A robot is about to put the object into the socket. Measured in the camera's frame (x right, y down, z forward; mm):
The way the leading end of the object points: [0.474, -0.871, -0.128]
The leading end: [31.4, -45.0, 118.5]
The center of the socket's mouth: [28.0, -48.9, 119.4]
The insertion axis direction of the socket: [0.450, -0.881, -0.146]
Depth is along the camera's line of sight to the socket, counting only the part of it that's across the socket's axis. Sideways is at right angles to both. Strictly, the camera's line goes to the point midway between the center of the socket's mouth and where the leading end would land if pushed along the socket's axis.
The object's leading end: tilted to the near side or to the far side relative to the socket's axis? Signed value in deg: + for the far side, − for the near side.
1
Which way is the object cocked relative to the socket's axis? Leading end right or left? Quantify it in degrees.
1° right
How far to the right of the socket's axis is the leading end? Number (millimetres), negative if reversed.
4.9
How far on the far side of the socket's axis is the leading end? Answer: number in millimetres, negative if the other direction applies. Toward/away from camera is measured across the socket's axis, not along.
-1.0
